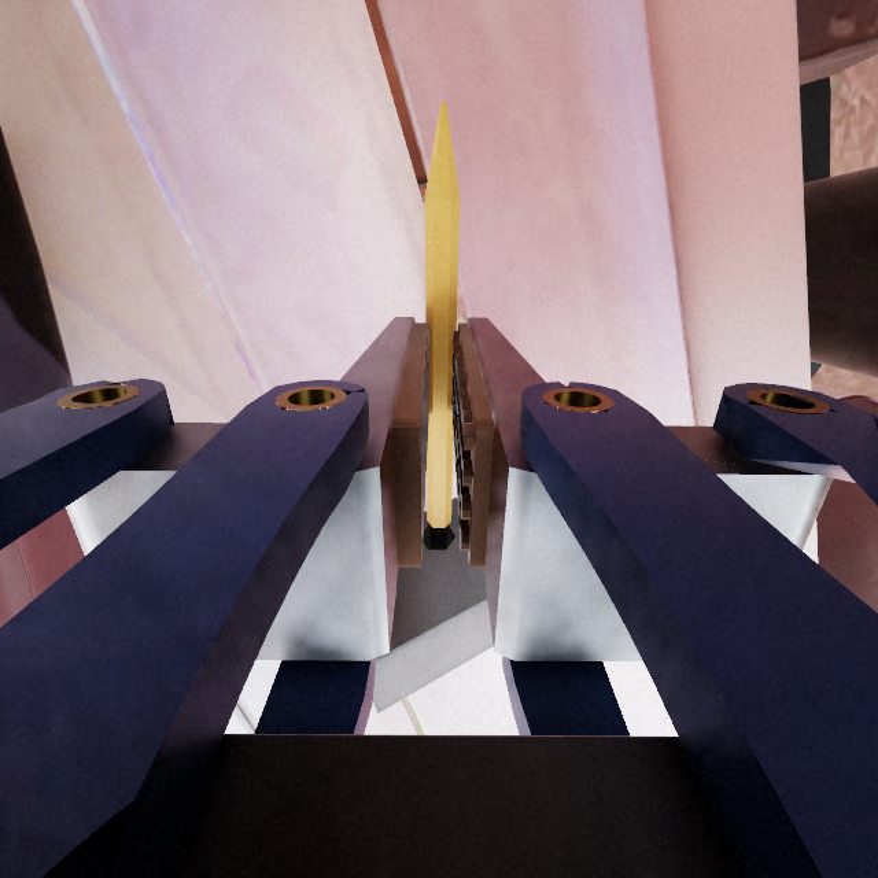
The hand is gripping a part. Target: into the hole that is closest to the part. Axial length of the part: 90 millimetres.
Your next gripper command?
Tilt the part's back end 16.1° toward the camera, pivoting on its leading end. Then guide it straight in.
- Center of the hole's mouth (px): [437, 536]
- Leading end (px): [439, 520]
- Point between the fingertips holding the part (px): [440, 371]
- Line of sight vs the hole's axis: 31.7°
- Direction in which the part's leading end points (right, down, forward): [-0.01, 0.86, 0.51]
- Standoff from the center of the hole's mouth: 7.4 mm
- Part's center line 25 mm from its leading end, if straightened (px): [438, 458]
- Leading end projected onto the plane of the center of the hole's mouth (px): [439, 535]
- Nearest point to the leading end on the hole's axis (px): [437, 521]
